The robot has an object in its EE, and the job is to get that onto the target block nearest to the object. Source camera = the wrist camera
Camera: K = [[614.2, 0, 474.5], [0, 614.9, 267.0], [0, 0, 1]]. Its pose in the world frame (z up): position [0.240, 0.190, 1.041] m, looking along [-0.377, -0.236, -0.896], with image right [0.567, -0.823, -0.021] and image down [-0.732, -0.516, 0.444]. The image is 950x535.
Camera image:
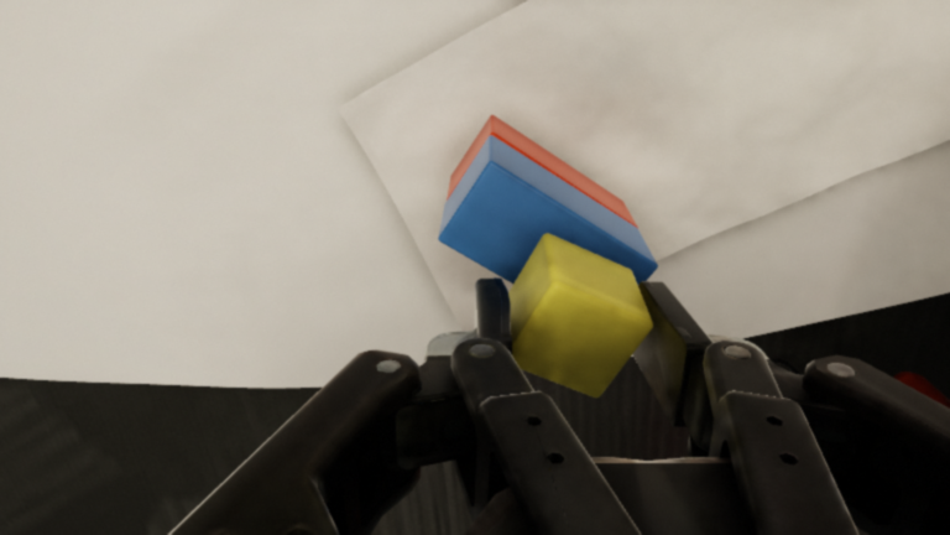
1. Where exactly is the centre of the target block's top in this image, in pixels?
(549, 253)
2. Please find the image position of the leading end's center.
(565, 286)
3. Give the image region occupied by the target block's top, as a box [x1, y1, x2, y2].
[436, 159, 660, 336]
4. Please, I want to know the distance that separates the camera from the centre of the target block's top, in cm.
17.8 cm
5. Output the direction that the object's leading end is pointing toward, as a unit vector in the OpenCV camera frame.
[0.01, -0.50, 0.86]
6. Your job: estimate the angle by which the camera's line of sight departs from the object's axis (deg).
33°
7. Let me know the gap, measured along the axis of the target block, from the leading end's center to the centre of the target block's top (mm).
2 mm
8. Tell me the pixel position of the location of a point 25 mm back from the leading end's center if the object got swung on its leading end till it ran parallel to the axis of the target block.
(576, 333)
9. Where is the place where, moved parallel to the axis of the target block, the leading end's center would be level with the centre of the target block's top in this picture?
(564, 283)
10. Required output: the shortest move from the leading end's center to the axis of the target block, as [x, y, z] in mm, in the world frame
[4.9, 9.5, 0.0]
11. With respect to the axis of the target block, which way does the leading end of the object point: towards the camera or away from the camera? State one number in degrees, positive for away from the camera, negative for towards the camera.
-4
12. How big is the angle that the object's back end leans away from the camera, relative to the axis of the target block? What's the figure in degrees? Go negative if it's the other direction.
+4
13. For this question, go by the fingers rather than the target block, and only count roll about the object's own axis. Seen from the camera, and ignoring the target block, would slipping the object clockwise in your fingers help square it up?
No
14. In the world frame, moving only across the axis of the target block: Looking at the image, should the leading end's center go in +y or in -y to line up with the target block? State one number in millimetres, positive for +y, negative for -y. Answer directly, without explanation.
+9
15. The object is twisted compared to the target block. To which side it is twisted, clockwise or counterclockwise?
Counterclockwise
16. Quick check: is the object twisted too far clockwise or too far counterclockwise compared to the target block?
counterclockwise
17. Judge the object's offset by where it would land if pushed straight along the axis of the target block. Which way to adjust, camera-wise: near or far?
Near.
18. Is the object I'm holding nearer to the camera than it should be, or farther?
It's farther than it should be.
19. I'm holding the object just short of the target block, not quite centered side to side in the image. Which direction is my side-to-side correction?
Leftward.
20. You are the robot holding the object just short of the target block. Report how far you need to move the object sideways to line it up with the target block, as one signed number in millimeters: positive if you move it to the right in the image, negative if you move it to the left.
-3 mm
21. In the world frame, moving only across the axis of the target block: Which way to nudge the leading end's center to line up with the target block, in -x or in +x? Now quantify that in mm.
+x, 5 mm
